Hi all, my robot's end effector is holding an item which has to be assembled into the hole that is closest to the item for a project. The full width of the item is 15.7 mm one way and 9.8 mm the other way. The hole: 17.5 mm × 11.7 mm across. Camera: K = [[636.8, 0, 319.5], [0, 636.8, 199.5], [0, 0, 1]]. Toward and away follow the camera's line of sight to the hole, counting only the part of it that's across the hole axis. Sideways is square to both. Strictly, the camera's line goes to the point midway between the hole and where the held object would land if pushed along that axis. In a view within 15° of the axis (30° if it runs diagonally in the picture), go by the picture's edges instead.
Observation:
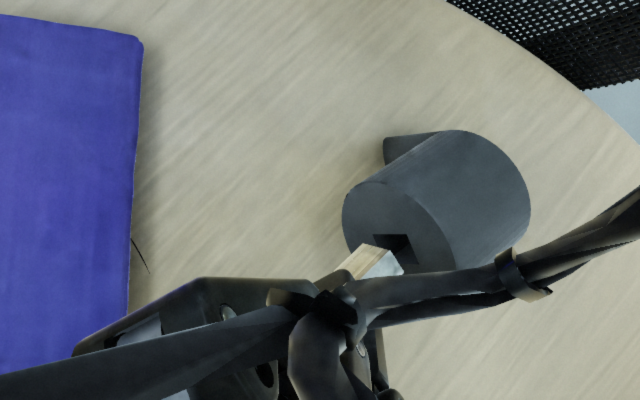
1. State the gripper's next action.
Swing the item's back end 7 degrees toward the top of the picture and 13 degrees toward the viewer, pivoting on its leading end. Turn it 3 degrees anticlockwise, as seen from its back end. Move the item 3.4 mm away from the viewer. Then guide it straight in.
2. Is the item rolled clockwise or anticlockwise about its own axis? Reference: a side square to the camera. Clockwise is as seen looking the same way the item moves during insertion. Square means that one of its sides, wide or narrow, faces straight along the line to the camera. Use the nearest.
clockwise
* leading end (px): [383, 256]
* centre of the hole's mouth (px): [395, 249]
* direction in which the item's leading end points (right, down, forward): [0.70, -0.62, 0.36]
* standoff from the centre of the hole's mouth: 8.3 mm
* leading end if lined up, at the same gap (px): [379, 261]
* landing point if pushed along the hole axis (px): [399, 244]
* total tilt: 15 degrees
